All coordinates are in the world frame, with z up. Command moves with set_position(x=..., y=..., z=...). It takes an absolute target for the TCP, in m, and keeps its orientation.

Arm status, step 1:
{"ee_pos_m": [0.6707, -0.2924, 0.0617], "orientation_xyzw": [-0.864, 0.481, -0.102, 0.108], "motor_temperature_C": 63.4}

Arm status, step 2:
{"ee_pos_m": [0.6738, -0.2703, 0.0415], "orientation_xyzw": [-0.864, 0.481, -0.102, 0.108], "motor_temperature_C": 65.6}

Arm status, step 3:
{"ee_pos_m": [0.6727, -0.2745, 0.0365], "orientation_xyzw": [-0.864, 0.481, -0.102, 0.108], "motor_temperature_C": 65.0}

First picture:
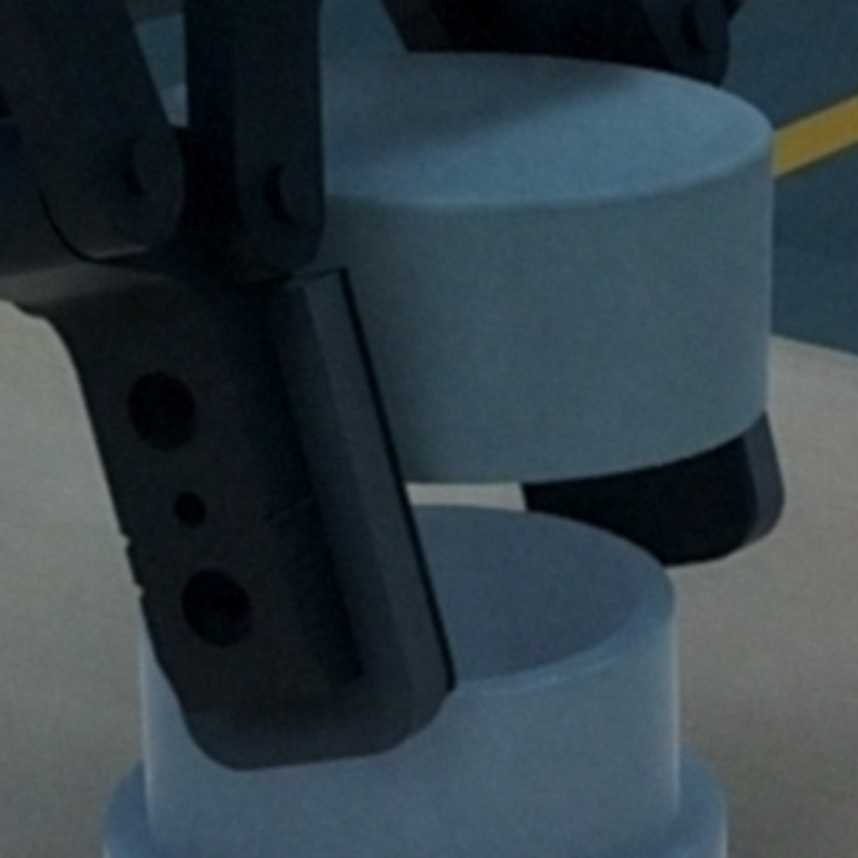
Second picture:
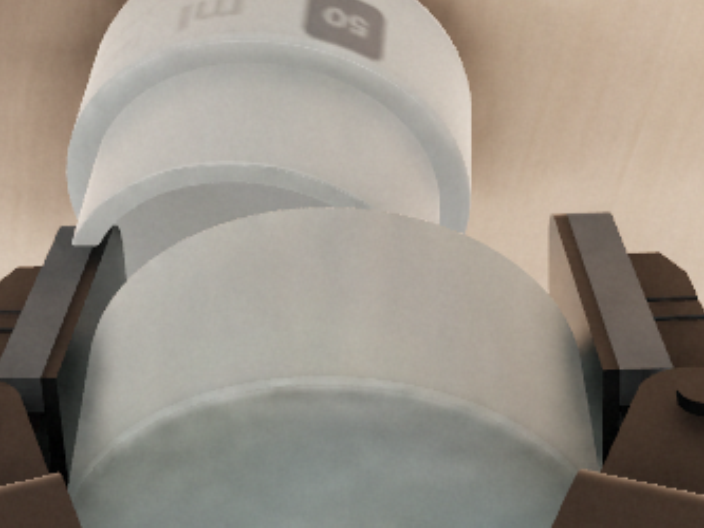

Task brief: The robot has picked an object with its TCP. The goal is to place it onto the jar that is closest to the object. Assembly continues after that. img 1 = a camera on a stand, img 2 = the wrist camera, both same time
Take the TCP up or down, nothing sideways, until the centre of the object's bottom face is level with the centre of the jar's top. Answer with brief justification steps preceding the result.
Now at [0.6727, -0.2745, 0.0365]
Move by [0.0000, 0.0000, -0.0138]
x: 0.6727 + 0.0000 = 0.6727
y: -0.2745 + 0.0000 = -0.2745
z: 0.0365 - 0.0138 = 0.0227
So: set_position(x=0.6727, y=-0.2745, z=0.0227)

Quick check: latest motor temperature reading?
65.0 C

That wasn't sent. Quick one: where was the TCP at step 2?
[0.6738, -0.2703, 0.0415]
